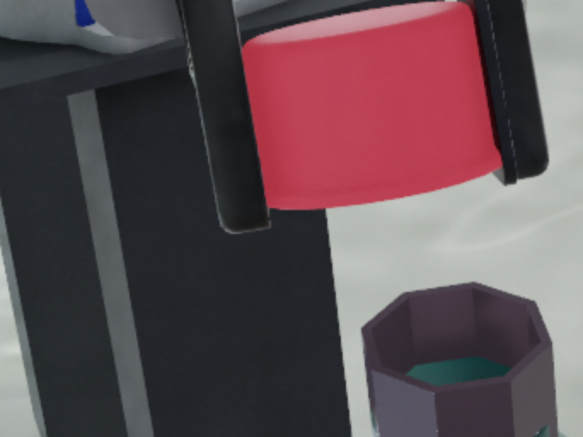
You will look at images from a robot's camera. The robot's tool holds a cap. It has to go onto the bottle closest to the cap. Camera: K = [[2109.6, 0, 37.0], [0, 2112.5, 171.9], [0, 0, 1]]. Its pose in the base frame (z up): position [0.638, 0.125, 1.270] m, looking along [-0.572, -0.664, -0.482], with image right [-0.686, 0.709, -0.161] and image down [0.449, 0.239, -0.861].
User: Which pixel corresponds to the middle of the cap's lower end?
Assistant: (381, 180)
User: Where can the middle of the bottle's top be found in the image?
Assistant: (453, 334)
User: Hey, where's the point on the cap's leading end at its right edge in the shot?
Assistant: (509, 159)
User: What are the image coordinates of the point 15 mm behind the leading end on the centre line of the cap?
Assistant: (361, 67)
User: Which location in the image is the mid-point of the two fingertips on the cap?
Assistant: (382, 197)
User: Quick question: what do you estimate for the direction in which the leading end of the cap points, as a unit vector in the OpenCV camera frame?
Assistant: [0.19, 0.97, 0.13]
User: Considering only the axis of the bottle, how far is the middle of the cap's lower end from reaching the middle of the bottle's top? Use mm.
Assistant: 26 mm
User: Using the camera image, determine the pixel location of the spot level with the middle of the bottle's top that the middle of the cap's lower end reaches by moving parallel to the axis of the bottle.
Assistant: (396, 341)
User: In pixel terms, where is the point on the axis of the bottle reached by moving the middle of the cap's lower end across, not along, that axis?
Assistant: (440, 171)
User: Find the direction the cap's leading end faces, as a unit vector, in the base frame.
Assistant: [0.23, 0.28, -0.93]
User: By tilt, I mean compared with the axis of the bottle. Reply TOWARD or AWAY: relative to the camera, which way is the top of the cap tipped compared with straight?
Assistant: AWAY
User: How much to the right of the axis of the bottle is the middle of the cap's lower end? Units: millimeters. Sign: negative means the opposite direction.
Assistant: -8
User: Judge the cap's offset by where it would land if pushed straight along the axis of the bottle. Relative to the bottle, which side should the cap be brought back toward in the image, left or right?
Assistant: Right
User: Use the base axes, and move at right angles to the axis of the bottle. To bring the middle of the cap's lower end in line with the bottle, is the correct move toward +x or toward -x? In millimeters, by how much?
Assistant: 5 mm -x
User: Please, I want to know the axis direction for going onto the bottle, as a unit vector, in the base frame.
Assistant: [0.00, 0.00, -1.00]
